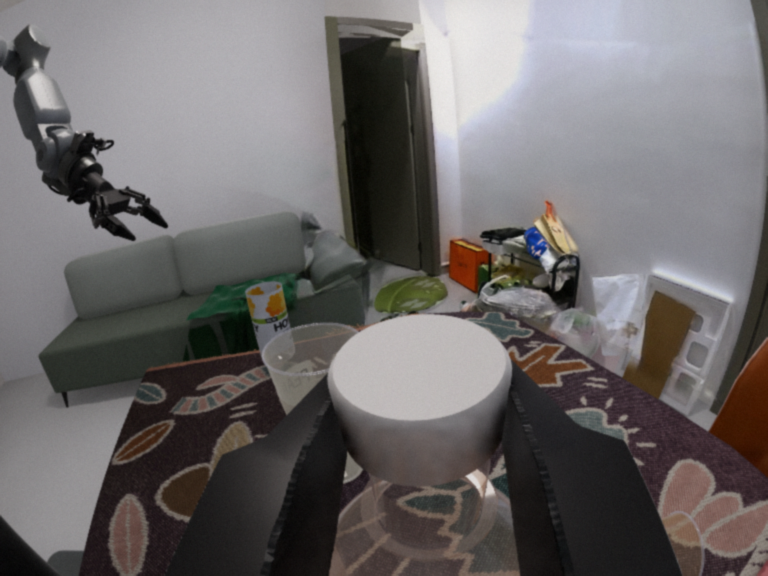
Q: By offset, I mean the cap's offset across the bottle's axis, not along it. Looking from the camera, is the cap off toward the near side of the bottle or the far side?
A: Near side

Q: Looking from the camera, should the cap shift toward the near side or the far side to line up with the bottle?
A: Far side

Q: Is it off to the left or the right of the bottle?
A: left

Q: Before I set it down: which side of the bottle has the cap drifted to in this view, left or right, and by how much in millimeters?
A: Left, 1.4 millimeters

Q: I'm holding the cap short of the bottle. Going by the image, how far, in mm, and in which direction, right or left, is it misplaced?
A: 1.4 mm, left

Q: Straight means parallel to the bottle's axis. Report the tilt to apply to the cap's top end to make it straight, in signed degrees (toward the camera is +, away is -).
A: -4.2°
